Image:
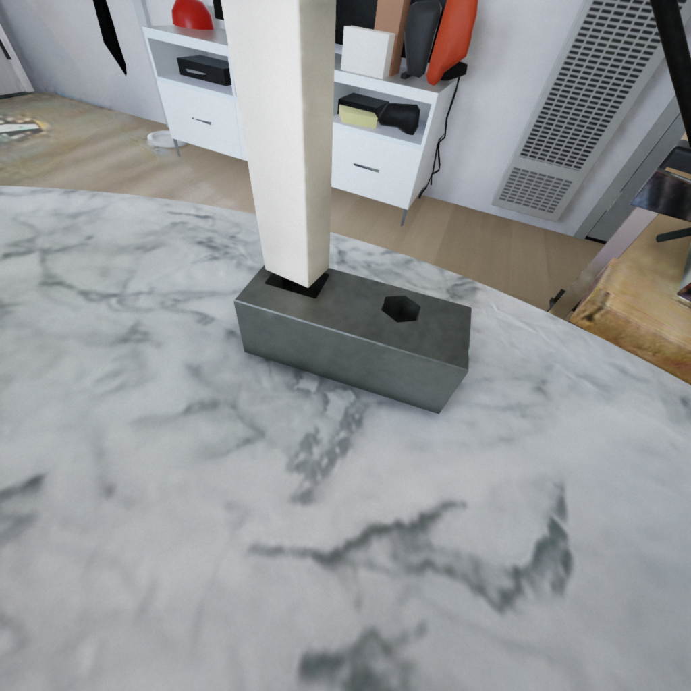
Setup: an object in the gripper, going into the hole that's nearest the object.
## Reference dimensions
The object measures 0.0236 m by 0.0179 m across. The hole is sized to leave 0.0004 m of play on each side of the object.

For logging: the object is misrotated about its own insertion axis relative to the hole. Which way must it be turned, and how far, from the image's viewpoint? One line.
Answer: counterclockwise 12.0 degrees

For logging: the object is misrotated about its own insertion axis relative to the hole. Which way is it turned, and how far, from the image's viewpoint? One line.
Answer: clockwise 12.0 degrees

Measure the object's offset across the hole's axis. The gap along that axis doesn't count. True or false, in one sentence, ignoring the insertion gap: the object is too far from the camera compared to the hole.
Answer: True, it is too far from the camera.

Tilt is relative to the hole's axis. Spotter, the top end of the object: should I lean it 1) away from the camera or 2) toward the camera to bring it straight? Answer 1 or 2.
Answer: 1

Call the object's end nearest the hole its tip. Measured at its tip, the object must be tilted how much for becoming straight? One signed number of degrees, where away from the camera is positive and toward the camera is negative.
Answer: -1.5°

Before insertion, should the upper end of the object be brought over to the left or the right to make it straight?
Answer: right

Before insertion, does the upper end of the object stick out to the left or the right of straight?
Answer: left

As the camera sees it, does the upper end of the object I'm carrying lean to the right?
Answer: No
